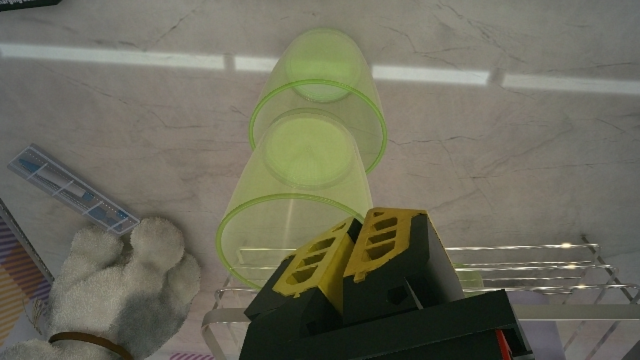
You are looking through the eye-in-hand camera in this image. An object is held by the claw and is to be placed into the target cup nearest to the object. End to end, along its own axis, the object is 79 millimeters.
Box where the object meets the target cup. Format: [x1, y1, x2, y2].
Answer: [150, 0, 420, 270]
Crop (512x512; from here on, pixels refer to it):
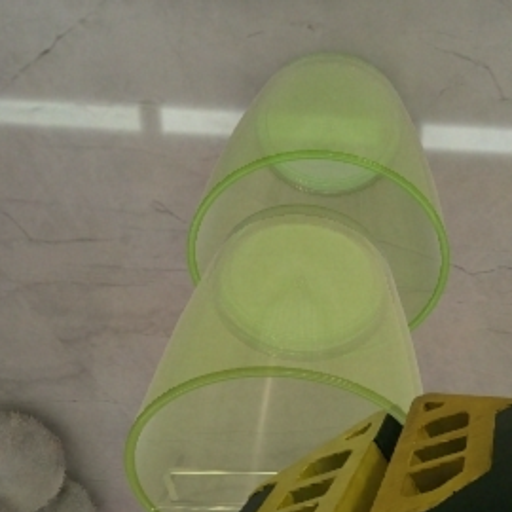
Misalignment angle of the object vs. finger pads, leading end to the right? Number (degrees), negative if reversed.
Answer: 1
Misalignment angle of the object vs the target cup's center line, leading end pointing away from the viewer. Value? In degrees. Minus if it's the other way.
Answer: 2
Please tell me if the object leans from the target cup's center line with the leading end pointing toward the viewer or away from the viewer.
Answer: away
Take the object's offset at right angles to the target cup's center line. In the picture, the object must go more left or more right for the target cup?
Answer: More right
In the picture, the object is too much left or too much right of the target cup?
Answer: Too much left
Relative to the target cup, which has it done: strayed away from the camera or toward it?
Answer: toward
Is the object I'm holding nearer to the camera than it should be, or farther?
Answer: It's nearer than it should be.
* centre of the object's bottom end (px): (302, 276)
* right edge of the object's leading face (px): (389, 284)
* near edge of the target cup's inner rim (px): (328, 160)
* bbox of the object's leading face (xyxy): [215, 201, 389, 340]
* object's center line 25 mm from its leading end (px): (296, 330)
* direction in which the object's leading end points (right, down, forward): [0.05, -0.67, 0.74]
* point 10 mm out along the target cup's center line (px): (315, 288)
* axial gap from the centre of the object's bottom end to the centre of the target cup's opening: 8.7 mm
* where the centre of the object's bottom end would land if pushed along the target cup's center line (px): (304, 258)
